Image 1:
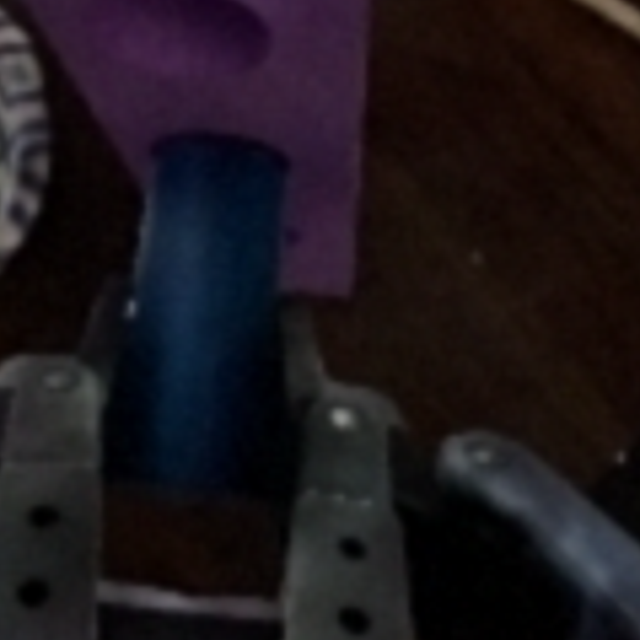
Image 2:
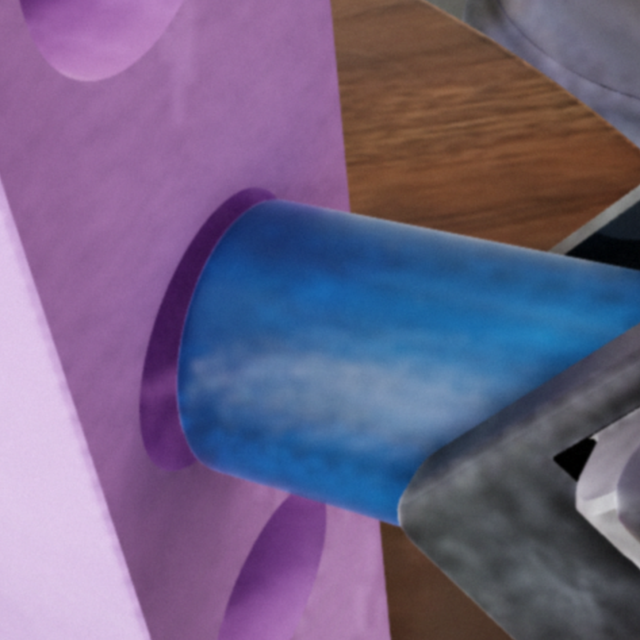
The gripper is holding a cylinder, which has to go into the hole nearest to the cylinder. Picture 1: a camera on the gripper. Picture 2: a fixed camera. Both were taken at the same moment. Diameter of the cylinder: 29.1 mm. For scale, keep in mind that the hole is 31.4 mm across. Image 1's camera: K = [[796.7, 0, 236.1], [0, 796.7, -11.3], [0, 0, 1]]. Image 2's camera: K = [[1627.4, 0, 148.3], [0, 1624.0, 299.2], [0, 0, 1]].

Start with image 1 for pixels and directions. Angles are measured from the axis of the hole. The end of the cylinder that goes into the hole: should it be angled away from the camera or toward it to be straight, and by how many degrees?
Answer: Toward the camera, 6.5°
